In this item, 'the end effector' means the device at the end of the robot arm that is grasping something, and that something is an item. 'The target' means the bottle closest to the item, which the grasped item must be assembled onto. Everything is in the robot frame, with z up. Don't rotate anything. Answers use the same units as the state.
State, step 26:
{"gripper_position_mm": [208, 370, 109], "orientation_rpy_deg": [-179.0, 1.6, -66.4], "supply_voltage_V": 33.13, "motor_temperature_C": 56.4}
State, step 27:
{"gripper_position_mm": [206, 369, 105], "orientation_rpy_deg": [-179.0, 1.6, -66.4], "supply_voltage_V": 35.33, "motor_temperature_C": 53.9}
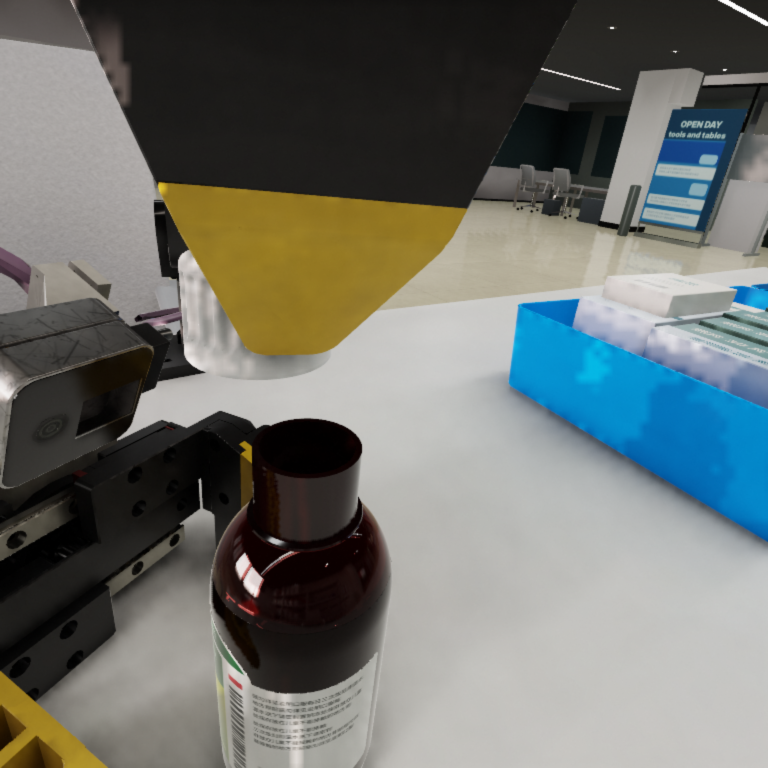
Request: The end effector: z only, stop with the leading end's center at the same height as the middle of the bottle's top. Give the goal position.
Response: [206, 369, 82]
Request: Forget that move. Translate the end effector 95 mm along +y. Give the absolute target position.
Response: [206, 464, 105]
